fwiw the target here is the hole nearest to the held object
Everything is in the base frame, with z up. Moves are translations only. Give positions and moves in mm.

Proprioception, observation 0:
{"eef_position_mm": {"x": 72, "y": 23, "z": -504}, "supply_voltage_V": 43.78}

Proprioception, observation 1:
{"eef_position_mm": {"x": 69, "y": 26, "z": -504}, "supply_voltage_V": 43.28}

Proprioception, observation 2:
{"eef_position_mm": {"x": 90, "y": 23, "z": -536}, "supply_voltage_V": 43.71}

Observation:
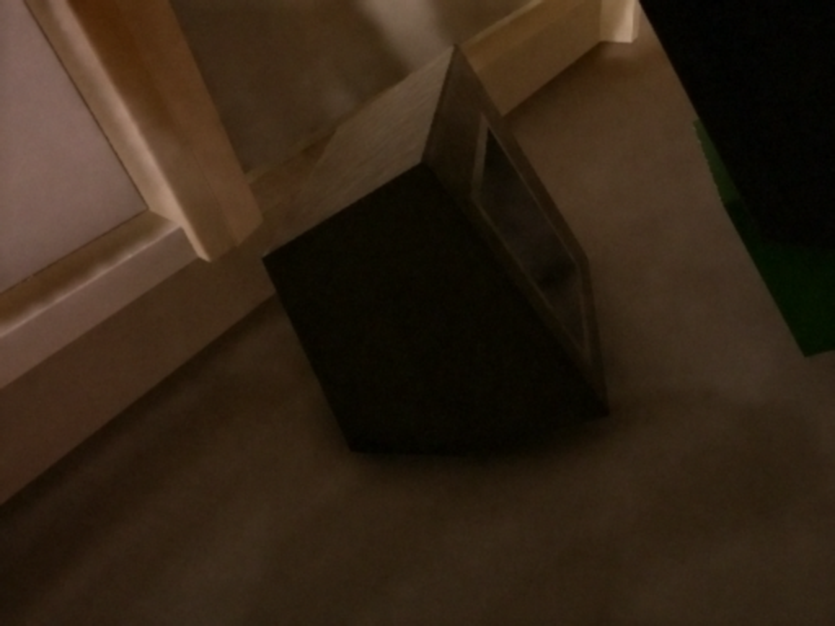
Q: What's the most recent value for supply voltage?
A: 43.71 V
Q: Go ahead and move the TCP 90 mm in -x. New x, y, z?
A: {"x": 0, "y": 23, "z": -536}
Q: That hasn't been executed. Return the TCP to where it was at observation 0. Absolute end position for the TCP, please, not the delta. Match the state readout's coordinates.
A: {"x": 72, "y": 23, "z": -504}
